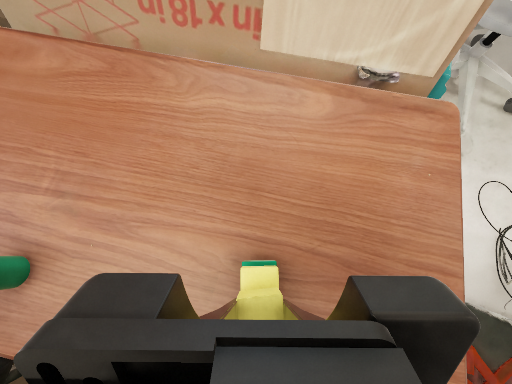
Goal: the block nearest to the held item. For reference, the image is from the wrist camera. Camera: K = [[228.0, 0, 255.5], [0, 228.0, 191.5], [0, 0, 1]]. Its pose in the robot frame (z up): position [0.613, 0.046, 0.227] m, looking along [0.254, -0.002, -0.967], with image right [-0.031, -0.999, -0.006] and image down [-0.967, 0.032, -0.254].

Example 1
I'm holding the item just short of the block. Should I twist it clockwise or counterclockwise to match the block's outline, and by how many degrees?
Clockwise, 4 degrees.

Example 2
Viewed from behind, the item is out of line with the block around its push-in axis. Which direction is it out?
Counterclockwise

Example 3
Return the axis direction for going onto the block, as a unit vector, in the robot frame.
[0.00, 0.00, -1.00]

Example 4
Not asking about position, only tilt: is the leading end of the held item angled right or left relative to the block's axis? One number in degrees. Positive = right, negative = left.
0

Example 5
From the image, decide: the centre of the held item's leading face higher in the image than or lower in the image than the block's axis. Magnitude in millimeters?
0.1 mm higher

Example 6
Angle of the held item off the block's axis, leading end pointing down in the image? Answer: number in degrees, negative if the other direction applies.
-1

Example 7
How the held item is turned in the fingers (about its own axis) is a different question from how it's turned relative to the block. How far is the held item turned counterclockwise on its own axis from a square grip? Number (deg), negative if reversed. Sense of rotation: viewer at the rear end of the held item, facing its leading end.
5

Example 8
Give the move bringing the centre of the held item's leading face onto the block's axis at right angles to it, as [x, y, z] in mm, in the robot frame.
[-0.1, 0.0, 0.0]

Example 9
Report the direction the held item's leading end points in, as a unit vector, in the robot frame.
[0.01, -0.01, -1.00]

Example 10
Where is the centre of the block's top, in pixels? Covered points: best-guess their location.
(260, 310)

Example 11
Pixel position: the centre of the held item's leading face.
(260, 311)

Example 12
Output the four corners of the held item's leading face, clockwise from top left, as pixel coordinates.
(238, 290), (278, 286), (282, 333), (242, 336)

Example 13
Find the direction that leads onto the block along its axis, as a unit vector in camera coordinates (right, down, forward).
[0.01, 0.25, 0.97]

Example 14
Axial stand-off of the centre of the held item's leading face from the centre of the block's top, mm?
Can't tell exactly from nearly end-on: roughly 0 to 14 mm. A side view would help.

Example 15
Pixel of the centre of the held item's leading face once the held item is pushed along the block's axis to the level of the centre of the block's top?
(260, 310)

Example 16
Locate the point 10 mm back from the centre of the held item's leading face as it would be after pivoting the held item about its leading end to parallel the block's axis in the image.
(260, 315)
